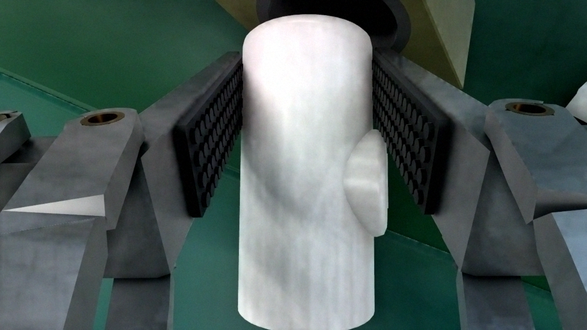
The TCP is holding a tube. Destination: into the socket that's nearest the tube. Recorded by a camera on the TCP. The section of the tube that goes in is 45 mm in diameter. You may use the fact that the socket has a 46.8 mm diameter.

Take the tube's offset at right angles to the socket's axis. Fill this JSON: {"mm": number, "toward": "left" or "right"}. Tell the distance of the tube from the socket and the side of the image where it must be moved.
{"mm": 7, "toward": "right"}

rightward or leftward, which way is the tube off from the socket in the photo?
leftward

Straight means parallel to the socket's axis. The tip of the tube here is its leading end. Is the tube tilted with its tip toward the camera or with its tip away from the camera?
It's tilted 8° with its tip toward the camera.

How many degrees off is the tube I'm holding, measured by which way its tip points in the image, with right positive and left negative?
-14°

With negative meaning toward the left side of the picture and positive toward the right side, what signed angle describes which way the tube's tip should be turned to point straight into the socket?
+14°

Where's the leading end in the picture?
[307, 41]

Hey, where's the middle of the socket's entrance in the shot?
[330, 27]

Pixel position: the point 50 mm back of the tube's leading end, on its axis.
[306, 182]

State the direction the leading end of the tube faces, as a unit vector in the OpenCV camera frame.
[0.01, -1.00, 0.07]

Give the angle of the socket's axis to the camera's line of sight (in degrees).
55°

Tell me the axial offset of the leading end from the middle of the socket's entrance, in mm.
8 mm

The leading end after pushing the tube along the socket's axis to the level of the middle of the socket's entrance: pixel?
[312, 22]

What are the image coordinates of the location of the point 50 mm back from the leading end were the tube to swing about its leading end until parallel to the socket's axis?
[271, 176]
